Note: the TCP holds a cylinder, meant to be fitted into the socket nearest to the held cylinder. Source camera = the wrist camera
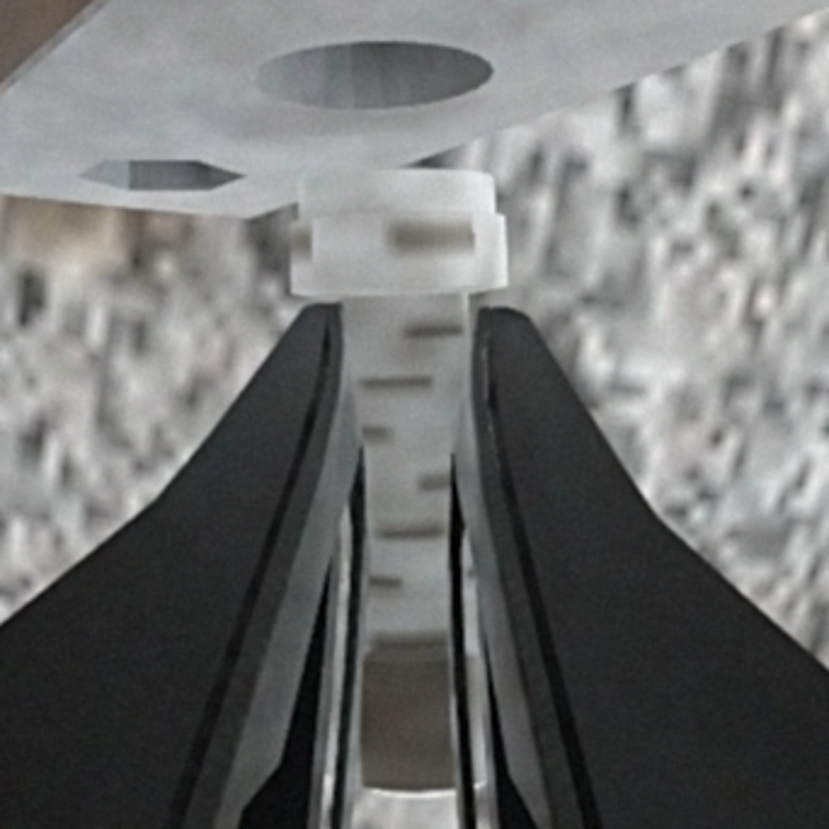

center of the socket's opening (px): [372, 78]
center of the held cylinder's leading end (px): [395, 176]
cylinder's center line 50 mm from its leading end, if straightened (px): [427, 745]
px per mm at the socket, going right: 11.9
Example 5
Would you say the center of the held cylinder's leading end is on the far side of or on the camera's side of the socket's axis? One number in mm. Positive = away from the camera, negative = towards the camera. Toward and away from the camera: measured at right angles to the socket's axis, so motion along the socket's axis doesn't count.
6.6
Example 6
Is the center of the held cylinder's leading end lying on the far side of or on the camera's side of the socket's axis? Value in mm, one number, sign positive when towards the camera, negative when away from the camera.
-6.6
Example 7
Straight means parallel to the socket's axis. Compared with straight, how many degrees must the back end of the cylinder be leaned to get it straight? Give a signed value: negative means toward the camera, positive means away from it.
-4°
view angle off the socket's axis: 74 degrees
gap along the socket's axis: 7.1 mm
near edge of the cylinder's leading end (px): [395, 163]
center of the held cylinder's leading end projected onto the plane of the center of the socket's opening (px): [391, 98]
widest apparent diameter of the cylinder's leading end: 194 px
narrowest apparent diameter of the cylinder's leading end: 24 px
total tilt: 5 degrees
